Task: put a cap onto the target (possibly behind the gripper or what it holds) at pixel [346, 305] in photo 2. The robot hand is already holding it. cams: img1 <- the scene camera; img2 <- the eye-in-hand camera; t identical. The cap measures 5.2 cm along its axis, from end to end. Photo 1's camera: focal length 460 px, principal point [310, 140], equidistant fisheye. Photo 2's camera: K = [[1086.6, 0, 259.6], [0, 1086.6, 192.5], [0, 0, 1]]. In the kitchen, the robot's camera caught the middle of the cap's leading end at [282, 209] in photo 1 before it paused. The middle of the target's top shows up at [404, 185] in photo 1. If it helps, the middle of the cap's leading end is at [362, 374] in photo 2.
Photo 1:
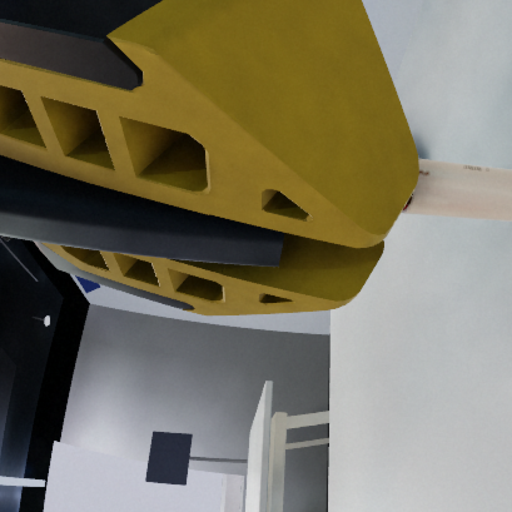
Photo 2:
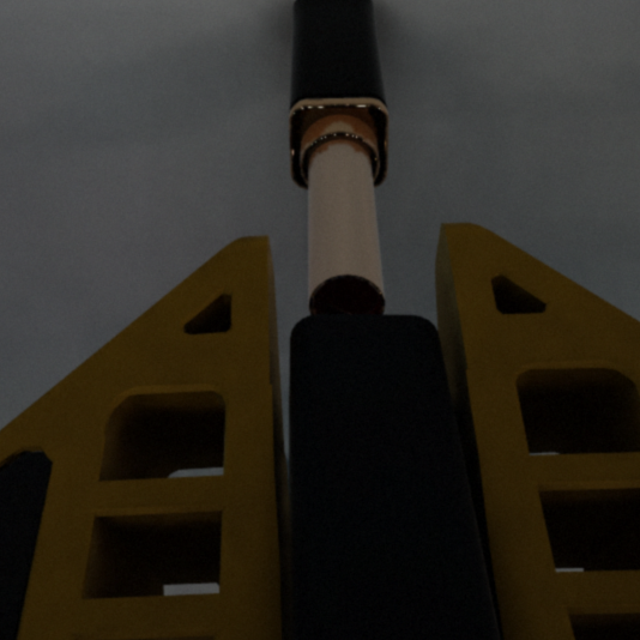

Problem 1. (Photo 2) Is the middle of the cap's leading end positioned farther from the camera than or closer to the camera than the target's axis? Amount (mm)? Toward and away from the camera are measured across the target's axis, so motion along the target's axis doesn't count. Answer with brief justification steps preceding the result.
Photo 2: leading end at [362, 374], target at [346, 305]
Photo 1: leading end at [282, 209], target at [404, 185]
Let g be the gap along the axis, d the offset away from photo 2's camera, and s the offset to the right in photo 2
s ≈ 1.3 mm
In photo 2 it looks 7.0 mm out along the axis: 0.61 g + 0.79 d - 0.01 s = 7.0
In photo 1 it looks 17.7 mm out along the axis: 0.95 g + 0.19 d + 0.24 s = 17.7
Solving: g = 19.5 mm, d = -6.2 mm
So: 6.2 mm closer
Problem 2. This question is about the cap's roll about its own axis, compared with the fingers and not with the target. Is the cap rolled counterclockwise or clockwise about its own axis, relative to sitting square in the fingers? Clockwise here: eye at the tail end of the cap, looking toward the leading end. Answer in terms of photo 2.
clockwise
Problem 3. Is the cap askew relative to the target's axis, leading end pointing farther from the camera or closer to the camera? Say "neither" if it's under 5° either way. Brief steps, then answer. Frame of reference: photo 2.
Leading end at [362, 374]
30 mm back along its center line: [385, 618]
If it were straight, that would be at [378, 629]
The difference has a component of 10.4 px closer to the camera
At about 8.29 px/mm, that's 10.4 / 8.29 = 1.3 mm
Its tail end leans asin(1.3 / 30) = 2° that way, so its leading end points farther from the camera
So: neither
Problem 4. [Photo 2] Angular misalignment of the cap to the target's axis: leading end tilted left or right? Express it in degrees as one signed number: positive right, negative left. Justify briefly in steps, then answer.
Leading end at [362, 374]
30 mm back along its center line: [385, 618]
If it were straight, that would be at [378, 629]
The difference has a component of 7.6 px right
At about 12.91 px/mm, that's 7.6 / 12.91 = 0.6 mm
Its tail end leans asin(0.6 / 30) = 1° that way, so its leading end points left
So: -1
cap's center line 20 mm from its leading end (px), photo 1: [151, 199]
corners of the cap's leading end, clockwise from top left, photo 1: [287, 140], [285, 233], [277, 272], [280, 191]
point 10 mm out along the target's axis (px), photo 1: [344, 178]
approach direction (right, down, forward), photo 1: [0.99, 0.12, 0.09]
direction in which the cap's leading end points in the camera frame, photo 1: [0.99, 0.08, 0.11]
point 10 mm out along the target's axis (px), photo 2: [349, 360]
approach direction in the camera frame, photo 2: [0.04, -0.52, 0.85]
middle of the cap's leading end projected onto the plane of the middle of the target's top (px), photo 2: [355, 263]
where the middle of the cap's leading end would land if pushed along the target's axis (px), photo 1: [406, 221]
